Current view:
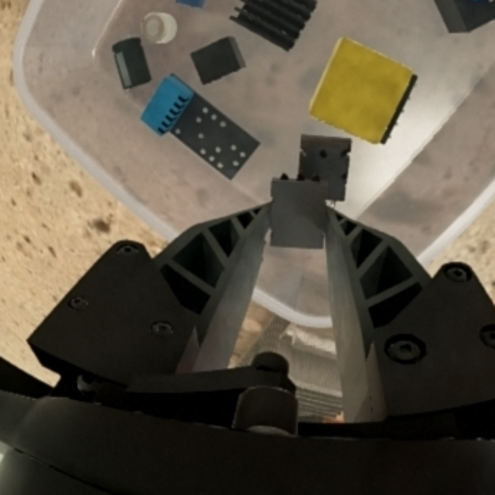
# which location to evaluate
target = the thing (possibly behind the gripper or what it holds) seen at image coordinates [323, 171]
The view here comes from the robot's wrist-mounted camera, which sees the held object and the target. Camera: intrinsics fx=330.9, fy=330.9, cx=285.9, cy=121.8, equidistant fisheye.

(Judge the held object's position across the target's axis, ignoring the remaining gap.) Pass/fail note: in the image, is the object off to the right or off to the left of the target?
Off to the left
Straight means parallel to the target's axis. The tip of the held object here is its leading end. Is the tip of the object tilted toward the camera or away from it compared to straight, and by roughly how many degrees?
Away from the camera, 6°
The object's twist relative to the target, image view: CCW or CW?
CCW
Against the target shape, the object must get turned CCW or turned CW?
CW
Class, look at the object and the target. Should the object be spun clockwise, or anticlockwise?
clockwise
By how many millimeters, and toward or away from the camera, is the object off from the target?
11.4 mm away from the camera.
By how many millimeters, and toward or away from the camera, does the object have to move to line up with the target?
11.4 mm toward the camera.
